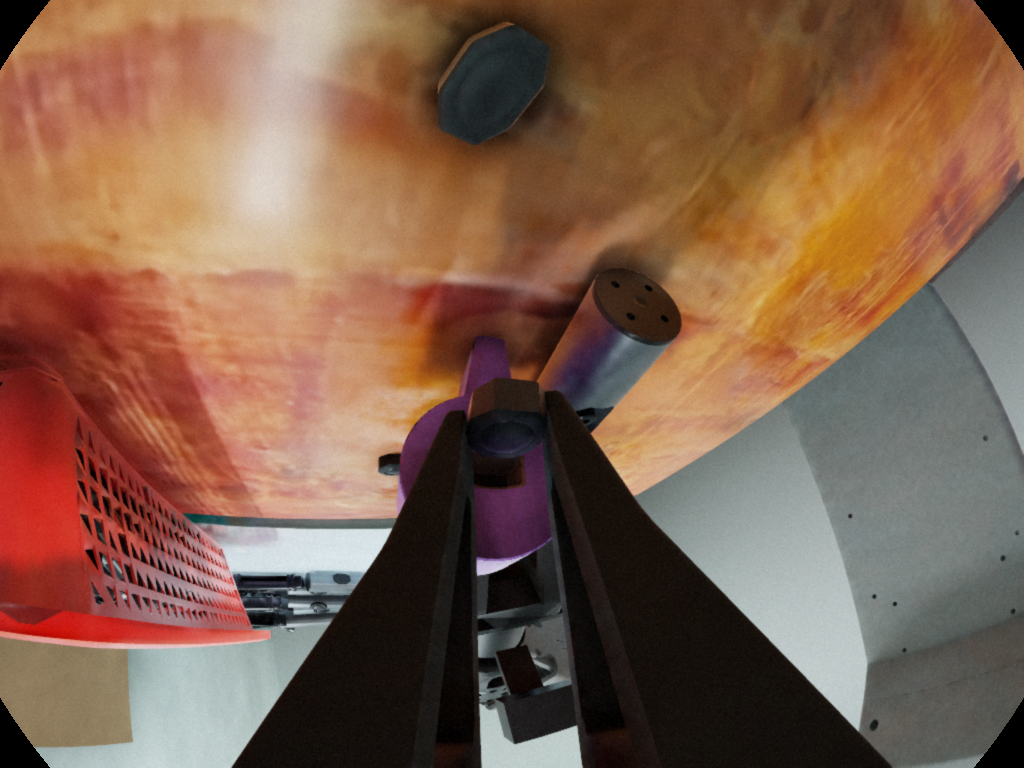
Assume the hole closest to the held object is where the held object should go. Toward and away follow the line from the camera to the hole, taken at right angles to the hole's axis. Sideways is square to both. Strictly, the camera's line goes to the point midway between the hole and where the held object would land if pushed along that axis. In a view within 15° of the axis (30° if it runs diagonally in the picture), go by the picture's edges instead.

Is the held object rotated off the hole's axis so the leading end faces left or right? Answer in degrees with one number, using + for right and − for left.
2

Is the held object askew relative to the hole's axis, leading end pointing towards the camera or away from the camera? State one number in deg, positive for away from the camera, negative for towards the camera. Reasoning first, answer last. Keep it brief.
If it were straight, the held object would be seen about 29° from end-on
It's seen about 23° from end-on
Its tail end leans 29 - 23 = 6° towards the camera, so its leading end points away from the camera
=> 6

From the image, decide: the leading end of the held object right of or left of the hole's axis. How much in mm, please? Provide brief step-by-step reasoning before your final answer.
Leading end at (496, 443), hole at (491, 470)
Gap along the axis ≈ 14.1 mm
Pushed straight in, it lands at (482, 468)
Its miss has a component of 8.4 px left
Scale that way ≈ 4.15 px/mm
Offset = 8.4 / 4.15 = 2.0 mm
=> Left, 2.0 mm

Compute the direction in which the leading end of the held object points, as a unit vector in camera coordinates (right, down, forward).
[-0.19, 0.48, 0.86]

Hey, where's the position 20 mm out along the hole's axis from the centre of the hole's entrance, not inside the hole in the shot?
(513, 434)
